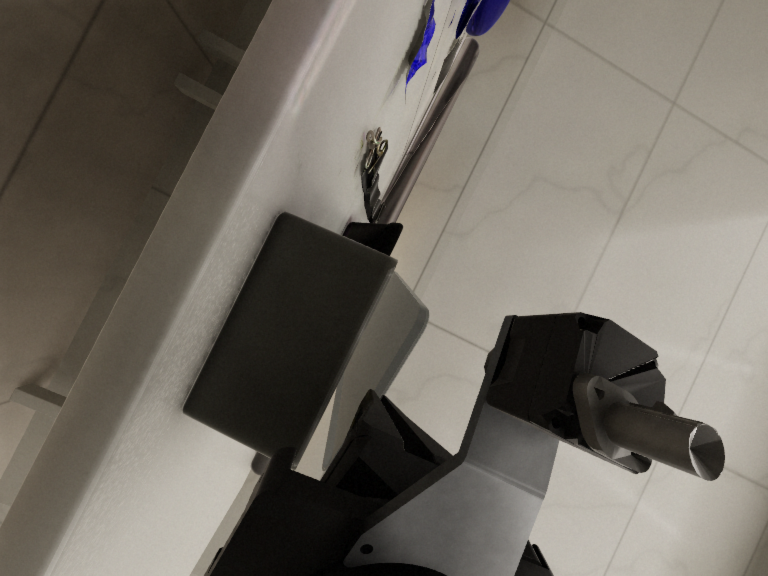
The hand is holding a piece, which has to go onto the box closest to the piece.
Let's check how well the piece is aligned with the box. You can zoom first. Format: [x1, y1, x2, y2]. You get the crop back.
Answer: [130, 106, 600, 576]
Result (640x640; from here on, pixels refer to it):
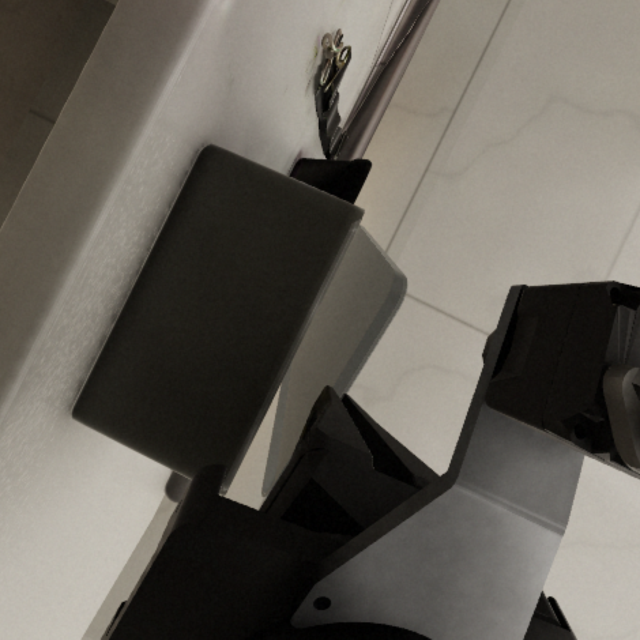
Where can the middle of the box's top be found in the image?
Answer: (303, 308)
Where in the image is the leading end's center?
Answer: (322, 318)
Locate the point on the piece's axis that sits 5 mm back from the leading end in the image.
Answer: (328, 321)
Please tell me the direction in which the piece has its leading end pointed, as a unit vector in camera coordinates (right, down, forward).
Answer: [-0.87, -0.47, -0.16]
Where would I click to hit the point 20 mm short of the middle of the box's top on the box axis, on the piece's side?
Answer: (329, 320)
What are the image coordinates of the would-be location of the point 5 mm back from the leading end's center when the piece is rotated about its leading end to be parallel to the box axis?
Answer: (328, 321)
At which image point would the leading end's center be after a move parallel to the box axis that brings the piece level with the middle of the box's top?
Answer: (301, 308)
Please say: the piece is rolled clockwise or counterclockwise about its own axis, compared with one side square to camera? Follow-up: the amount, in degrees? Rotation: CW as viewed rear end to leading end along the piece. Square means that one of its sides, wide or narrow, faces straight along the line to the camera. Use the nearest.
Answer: Counterclockwise, 20.1°
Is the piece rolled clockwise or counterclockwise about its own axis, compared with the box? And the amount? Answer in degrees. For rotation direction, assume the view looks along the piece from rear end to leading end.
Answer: Counterclockwise, 8.5°
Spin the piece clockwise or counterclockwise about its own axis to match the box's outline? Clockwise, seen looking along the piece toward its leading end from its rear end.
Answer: Clockwise
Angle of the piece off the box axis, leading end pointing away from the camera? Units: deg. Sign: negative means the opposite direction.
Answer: -4.9
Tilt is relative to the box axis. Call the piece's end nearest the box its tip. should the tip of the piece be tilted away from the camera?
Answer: yes
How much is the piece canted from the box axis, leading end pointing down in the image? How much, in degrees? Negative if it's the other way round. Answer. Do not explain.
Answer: -1.2
